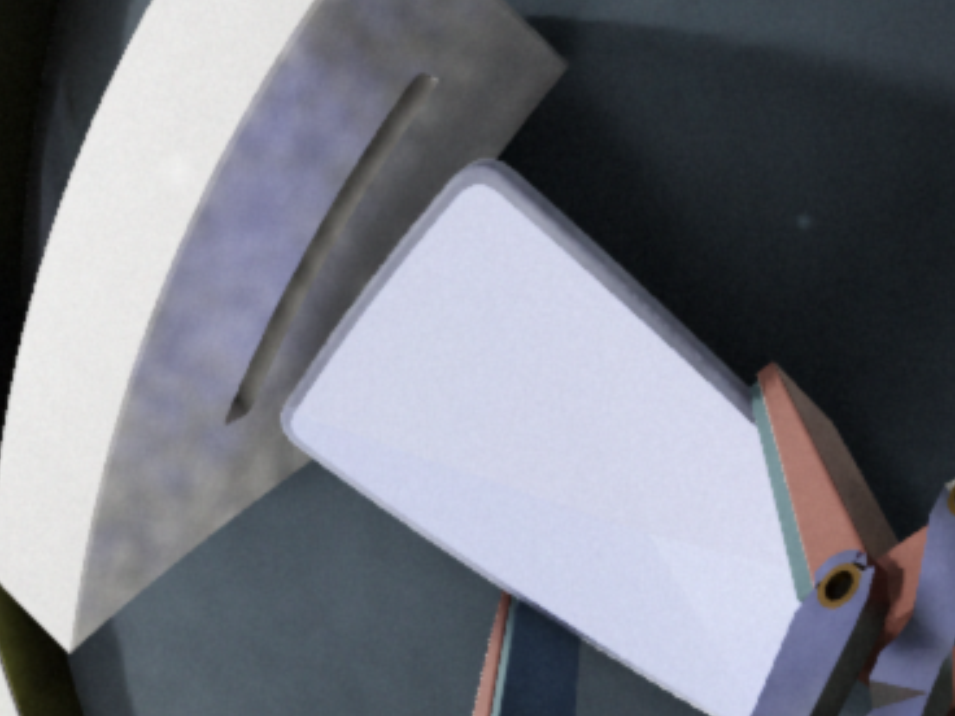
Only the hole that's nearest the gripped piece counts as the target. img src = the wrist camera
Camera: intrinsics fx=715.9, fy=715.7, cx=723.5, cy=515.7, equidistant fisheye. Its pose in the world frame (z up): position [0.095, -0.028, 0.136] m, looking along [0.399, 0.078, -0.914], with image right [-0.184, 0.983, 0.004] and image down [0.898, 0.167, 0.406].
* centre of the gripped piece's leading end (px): (360, 294)
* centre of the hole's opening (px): (314, 258)
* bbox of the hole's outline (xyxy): [221, 71, 440, 427]
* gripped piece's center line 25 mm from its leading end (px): (460, 374)
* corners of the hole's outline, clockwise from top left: (418, 71), (440, 80), (249, 413), (221, 427)
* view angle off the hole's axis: 67°
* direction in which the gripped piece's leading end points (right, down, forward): [-0.66, -0.55, -0.51]
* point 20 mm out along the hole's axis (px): (397, 322)
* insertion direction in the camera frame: [-0.77, -0.58, -0.26]
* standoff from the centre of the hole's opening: 7.6 mm
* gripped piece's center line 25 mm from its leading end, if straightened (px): (461, 372)
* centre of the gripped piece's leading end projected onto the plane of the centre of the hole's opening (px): (332, 272)
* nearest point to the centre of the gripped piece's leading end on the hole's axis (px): (344, 282)
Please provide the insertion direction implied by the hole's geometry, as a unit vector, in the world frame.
[-0.49, -0.87, 0.00]
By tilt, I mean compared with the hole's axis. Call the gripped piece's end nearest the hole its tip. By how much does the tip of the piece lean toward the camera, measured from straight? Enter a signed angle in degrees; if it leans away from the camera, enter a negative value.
15°
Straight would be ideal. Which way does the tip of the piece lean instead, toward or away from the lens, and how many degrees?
Toward the lens, 15°
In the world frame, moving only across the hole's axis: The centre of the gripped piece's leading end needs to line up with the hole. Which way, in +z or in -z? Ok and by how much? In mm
+z, 10.6 mm
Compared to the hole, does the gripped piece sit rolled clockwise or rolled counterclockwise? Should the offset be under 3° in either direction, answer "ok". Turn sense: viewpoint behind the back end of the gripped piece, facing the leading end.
counterclockwise
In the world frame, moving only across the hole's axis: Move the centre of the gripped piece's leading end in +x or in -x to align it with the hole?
-x
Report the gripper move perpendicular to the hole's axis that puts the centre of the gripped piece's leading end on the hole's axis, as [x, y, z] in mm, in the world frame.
[-3.8, 2.1, 10.6]
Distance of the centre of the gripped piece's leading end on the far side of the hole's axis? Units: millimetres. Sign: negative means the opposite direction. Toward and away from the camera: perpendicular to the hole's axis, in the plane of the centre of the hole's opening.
11.5
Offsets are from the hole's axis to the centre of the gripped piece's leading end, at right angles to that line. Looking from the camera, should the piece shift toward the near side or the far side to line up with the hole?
Near side
